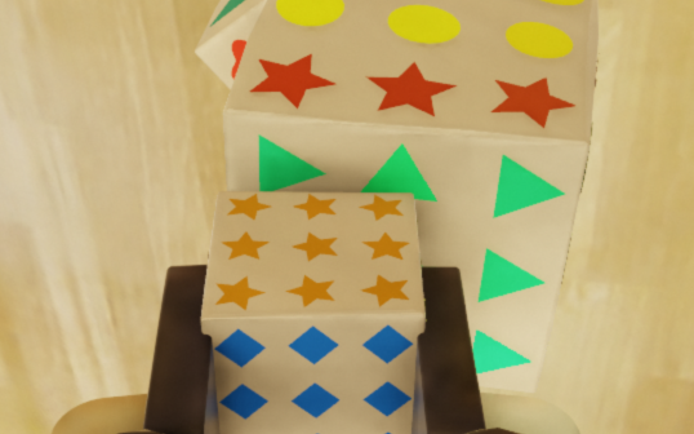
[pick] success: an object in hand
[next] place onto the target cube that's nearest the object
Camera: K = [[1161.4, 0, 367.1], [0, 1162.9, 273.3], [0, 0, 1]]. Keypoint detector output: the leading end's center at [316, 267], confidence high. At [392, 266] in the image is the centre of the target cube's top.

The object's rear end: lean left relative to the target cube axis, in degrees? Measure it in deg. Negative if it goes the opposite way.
-9
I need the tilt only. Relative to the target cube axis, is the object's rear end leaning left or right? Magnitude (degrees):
Right, 9°
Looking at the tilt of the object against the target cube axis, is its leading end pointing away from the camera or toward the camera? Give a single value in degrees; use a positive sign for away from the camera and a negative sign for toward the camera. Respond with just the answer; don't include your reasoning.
7
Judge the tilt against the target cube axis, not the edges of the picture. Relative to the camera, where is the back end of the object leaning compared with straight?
Toward the camera
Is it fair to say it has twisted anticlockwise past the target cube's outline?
Yes
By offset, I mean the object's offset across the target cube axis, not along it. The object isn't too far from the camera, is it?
No, it isn't.
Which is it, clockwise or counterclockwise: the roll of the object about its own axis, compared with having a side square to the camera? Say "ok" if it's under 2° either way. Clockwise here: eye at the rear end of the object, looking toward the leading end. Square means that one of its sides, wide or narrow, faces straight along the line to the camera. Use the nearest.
ok
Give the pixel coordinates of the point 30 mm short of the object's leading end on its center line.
[315, 399]
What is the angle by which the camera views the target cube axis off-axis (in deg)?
43°
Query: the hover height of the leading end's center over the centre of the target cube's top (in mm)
6.4 mm
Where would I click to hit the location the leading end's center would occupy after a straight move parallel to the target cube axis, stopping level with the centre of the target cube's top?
[323, 241]
